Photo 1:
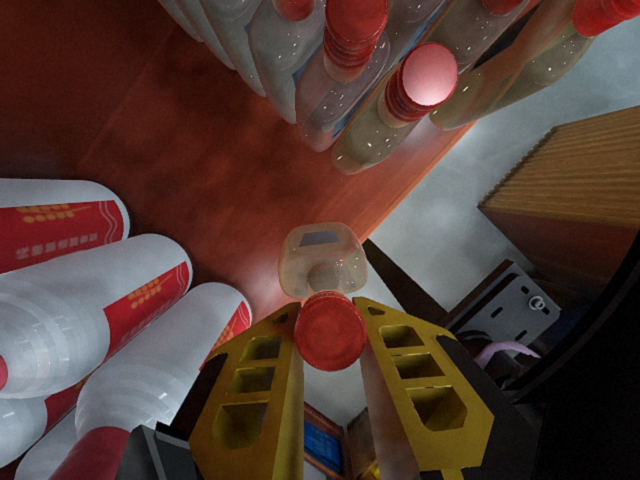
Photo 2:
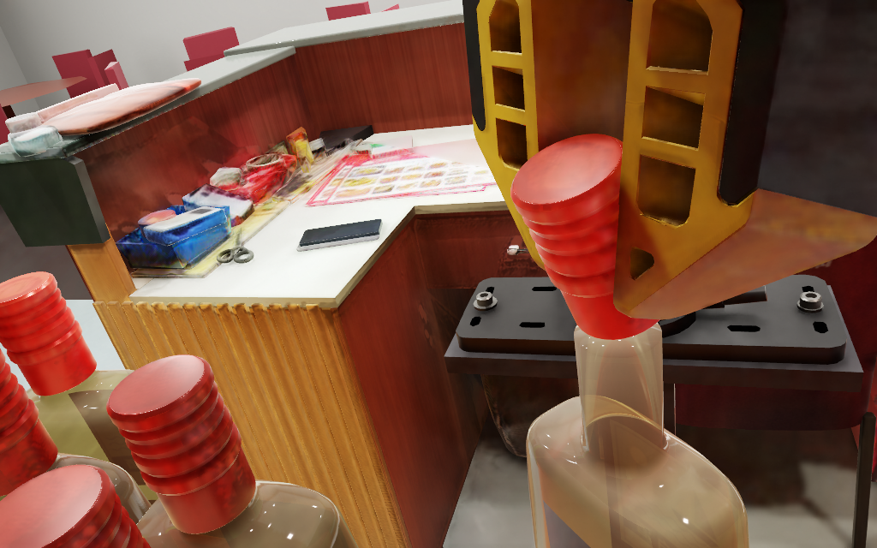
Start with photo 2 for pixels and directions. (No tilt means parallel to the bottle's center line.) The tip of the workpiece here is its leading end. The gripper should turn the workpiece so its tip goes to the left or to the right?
So the tip goes to the left.
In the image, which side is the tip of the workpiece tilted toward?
Right
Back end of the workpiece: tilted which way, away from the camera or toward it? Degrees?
Toward the camera, 12°
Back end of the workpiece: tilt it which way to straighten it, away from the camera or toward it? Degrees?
Away from the camera, 12°
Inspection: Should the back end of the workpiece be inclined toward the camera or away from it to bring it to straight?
The back end should be inclined 12° away from the camera.
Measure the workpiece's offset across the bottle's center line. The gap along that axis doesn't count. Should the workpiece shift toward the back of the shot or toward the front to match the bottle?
Toward the front
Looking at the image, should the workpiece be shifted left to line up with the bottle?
Yes
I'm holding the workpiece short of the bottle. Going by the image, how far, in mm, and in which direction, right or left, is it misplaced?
1 mm, right
